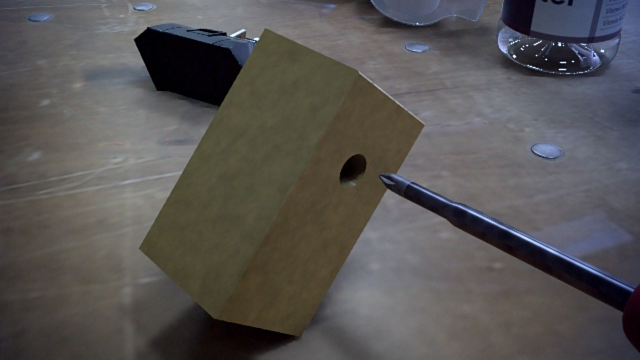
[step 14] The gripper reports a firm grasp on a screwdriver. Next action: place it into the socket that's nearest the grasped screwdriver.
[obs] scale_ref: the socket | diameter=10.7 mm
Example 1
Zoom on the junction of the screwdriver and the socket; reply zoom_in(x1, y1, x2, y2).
zoom_in(280, 60, 460, 240)
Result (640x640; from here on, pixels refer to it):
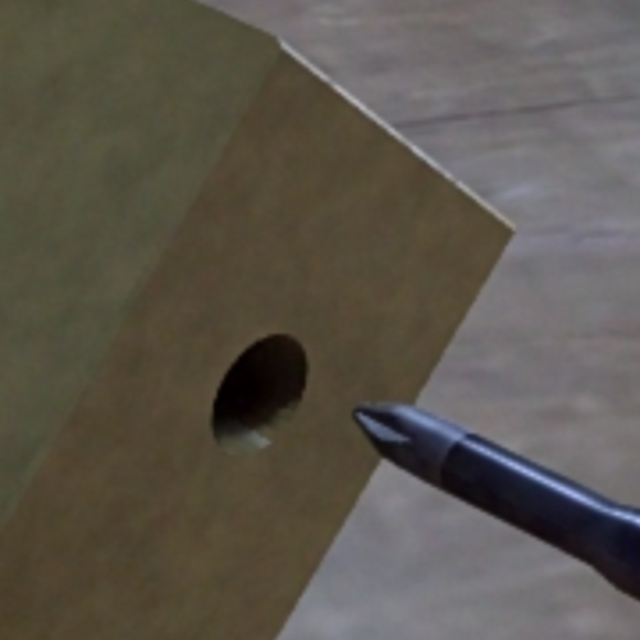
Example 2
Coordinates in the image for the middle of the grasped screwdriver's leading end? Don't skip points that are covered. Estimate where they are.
[358, 412]
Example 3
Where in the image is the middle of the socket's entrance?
[260, 395]
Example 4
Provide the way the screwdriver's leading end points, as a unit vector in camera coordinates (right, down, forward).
[-0.66, -0.36, 0.66]
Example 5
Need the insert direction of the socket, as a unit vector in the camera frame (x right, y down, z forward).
[-0.66, -0.41, 0.62]
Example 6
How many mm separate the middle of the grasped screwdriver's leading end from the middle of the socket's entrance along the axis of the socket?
8.8 mm
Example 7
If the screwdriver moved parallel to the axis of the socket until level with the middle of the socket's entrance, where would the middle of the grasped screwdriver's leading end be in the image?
[280, 367]
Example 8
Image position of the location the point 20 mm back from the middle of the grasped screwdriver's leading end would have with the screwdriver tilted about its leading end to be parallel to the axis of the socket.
[554, 524]
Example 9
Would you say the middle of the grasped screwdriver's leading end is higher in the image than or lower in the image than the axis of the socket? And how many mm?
higher, 2.7 mm
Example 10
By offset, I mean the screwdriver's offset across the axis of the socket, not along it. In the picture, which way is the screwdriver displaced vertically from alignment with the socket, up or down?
Up
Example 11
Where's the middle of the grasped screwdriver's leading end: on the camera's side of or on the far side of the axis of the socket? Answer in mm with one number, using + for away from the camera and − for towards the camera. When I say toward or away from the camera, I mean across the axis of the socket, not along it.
0.5
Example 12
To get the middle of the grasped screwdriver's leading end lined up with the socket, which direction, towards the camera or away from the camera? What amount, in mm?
towards, 0.5 mm
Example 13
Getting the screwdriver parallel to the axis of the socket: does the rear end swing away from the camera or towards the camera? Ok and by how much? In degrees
away, 3°
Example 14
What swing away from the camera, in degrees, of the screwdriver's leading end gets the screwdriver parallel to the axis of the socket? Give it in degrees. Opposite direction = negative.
-3
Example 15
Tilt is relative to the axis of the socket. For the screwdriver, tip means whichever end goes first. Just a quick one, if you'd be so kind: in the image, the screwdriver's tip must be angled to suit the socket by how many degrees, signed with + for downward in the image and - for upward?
-3°
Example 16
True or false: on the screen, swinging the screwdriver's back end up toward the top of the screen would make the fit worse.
True
